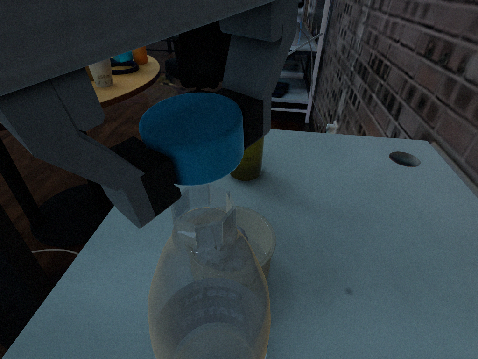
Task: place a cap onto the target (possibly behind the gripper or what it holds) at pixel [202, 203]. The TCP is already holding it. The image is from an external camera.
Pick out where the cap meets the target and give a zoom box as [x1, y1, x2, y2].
[120, 100, 320, 300]
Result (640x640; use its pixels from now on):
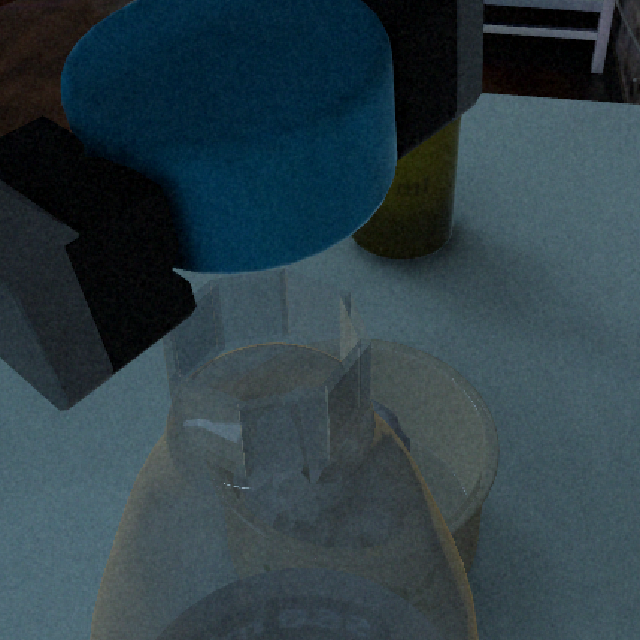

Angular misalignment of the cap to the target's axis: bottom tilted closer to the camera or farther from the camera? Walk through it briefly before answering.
Bottom at x=250, y=174
10 mm back along its center line: x=234, y=93
If it were straight, that would be at x=243, y=86
The difference has a component of 5.2 px closer to the camera
At about 4.54 px/mm, that's 5.2 / 4.54 = 1.1 mm
Its top leans asin(1.1 / 10) = 6° that way, so its bottom points farther from the camera
Answer: Farther

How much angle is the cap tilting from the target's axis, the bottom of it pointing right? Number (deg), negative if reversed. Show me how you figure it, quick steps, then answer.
Bottom at x=250, y=174
10 mm back along its center line: x=234, y=93
If it were straight, that would be at x=243, y=86
The difference has a component of 9.4 px left
At about 10.37 px/mm, that's 9.4 / 10.37 = 0.9 mm
Its top leans asin(0.9 / 10) = 5° that way, so its bottom points right
Answer: 5

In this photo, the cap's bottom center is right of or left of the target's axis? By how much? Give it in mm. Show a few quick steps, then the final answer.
Bottom at x=250, y=174, target at x=265, y=332
Gap along the axis ≈ 22.2 mm
Pushed straight on, it lands at x=262, y=334
Its miss has a component of 2.8 px left
Scale that way ≈ 8.42 px/mm
Offset = 2.8 / 8.42 = 0.3 mm
Answer: Left, 0.3 mm
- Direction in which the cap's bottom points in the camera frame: [0.05, 0.72, 0.69]
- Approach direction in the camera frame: [-0.02, 0.81, 0.59]
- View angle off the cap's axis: 53°
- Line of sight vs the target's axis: 49°
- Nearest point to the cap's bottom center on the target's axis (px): x=253, y=172
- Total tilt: 8°
